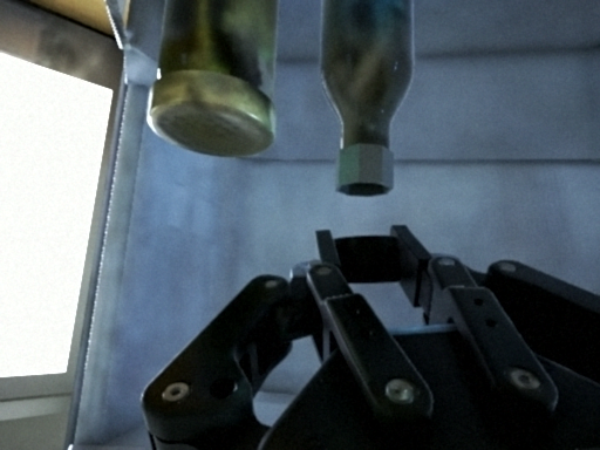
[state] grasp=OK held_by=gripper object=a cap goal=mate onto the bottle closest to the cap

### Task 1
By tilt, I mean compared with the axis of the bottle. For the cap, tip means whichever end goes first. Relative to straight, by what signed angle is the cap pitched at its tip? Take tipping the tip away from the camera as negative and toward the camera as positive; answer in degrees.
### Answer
+3°
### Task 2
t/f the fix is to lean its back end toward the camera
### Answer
true
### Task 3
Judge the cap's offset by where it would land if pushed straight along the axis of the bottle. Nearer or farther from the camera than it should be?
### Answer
farther
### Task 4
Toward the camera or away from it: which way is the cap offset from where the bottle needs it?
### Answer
Away
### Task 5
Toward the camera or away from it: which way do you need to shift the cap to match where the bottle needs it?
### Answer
Toward
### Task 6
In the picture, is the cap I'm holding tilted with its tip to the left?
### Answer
Yes
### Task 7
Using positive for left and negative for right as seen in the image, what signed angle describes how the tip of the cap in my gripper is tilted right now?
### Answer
4°
